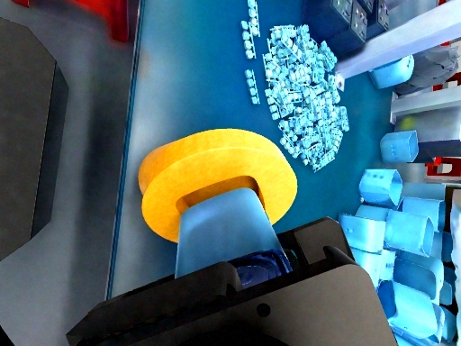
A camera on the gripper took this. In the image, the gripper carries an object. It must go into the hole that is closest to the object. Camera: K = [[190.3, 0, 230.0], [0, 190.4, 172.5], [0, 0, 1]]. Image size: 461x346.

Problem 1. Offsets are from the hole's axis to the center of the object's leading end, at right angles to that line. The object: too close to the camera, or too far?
Too far
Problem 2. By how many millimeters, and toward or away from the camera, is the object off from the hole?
10 mm away from the camera.
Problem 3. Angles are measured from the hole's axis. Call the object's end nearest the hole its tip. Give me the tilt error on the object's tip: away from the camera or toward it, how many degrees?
Away from the camera, 14.0°
